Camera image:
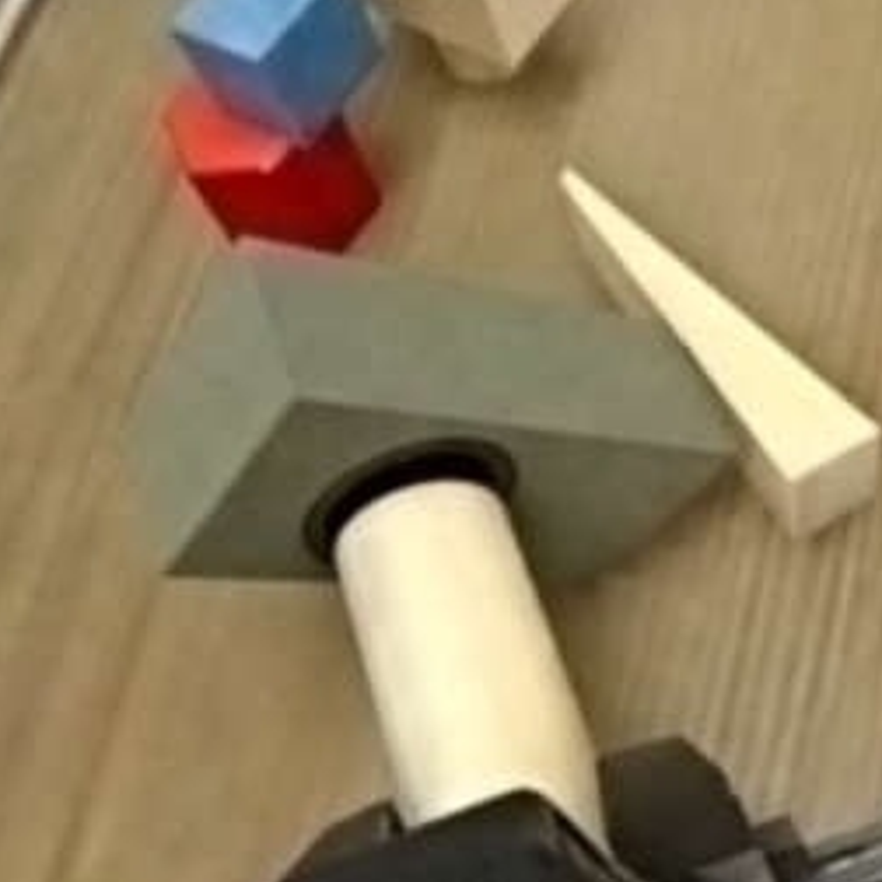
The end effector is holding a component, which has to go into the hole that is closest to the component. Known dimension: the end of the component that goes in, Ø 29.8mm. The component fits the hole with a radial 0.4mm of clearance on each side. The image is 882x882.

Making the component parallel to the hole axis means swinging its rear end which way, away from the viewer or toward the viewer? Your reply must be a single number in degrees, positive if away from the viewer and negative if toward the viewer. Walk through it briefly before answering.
Leading end at (419, 530)
30 mm back along its center line: (469, 689)
If it were straight, that would be at (477, 689)
The difference has a component of 2.4 px toward the viewer
At about 2.3 px/mm, that's 2.4 / 2.3 = 1.0 mm
Its rear end leans asin(1.0 / 30) = 2° that way, so its leading end points away from the viewer
Answer: 2
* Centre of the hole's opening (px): (412, 507)
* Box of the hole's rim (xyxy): [323, 452, 497, 557]
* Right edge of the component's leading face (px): (503, 502)
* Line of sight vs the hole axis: 61 degrees
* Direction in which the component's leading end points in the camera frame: [-0.26, -0.80, 0.54]
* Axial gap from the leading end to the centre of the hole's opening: 2.8 mm
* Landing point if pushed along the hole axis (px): (414, 516)
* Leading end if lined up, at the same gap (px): (417, 521)
